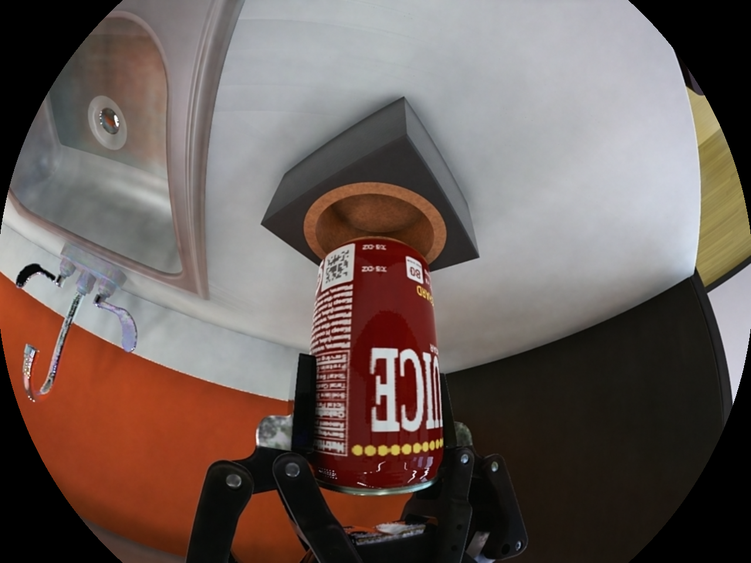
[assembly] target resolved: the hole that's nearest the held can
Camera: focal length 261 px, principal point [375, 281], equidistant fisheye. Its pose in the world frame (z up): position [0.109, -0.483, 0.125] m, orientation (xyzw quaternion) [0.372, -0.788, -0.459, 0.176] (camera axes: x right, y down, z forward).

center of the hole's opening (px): [374, 239]
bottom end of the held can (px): [374, 264]
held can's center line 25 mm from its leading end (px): [374, 307]
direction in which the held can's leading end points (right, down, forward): [0.00, -0.86, 0.50]
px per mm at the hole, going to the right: 2.1
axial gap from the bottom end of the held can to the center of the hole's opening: 2.7 mm
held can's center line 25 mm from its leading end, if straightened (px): [370, 307]
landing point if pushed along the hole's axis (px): [374, 260]
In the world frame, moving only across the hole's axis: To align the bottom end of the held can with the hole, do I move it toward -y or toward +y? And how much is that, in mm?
11.5 mm -y
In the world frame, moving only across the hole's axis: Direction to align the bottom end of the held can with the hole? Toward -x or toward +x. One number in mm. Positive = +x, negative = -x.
+13.1
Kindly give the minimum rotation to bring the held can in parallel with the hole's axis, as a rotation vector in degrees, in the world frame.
[-2, 3, 0]
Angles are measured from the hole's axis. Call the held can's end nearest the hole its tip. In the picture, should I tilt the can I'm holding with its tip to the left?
No
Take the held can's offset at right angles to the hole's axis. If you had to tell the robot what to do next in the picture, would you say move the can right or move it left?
I'd say move it left.
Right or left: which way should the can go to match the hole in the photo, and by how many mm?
Left, 1.0 mm
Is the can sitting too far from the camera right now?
Yes
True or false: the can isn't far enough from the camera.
False
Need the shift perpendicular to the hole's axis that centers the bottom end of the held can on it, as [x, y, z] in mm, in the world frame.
[13.1, -11.5, 0.0]
